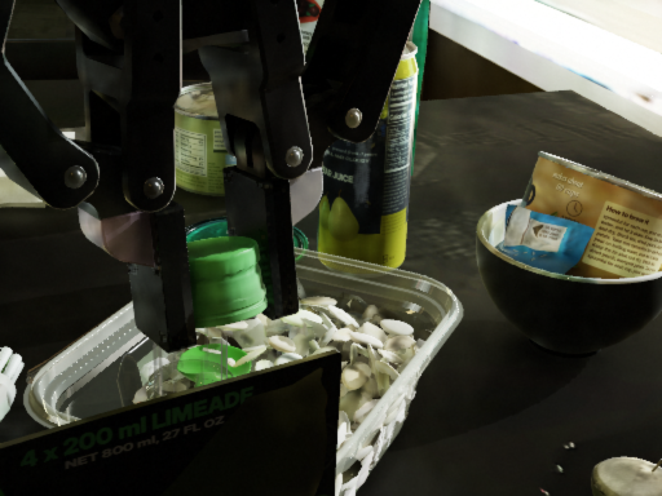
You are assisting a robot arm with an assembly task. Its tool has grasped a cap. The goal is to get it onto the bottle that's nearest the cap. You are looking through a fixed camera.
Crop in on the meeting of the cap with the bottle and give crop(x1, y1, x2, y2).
crop(130, 220, 340, 430)
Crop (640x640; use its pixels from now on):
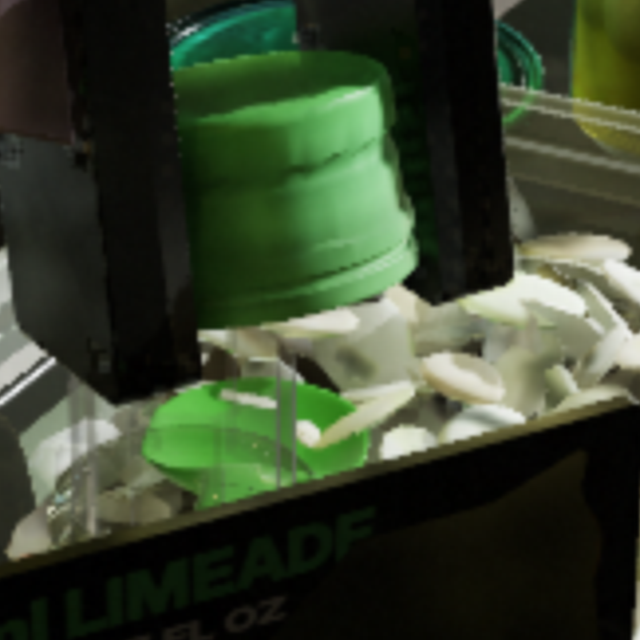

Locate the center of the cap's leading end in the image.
(271, 284)

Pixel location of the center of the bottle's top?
(183, 366)

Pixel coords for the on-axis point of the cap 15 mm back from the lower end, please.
(242, 113)

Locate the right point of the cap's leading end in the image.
(418, 259)

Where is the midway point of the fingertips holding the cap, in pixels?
(262, 318)

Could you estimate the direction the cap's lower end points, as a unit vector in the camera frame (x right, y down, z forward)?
[0.14, 0.96, 0.22]

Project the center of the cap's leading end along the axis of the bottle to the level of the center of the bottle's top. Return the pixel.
(272, 380)

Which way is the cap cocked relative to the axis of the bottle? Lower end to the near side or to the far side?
near side

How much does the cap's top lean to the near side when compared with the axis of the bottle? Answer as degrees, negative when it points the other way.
-13

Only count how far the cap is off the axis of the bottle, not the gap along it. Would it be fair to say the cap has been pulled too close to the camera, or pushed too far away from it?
pulled

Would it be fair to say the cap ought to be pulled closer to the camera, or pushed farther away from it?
pushed

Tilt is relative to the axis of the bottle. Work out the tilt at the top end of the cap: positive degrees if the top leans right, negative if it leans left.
-9°

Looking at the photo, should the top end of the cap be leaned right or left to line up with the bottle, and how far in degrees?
Right, 9°
